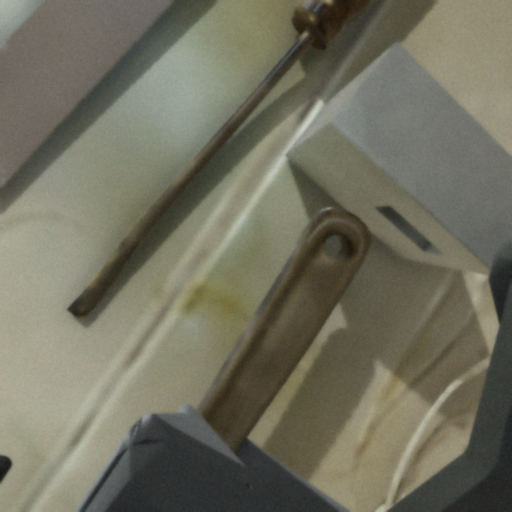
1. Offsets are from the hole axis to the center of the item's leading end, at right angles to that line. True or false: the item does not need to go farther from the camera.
False
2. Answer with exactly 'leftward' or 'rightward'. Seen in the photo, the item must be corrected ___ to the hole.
rightward
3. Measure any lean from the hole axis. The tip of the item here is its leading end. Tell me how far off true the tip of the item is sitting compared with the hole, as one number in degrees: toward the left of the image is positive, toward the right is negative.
6°
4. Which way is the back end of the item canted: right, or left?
It's canted right.
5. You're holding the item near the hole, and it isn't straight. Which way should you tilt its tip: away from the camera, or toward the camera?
away
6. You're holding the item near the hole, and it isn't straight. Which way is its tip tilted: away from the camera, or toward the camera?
toward
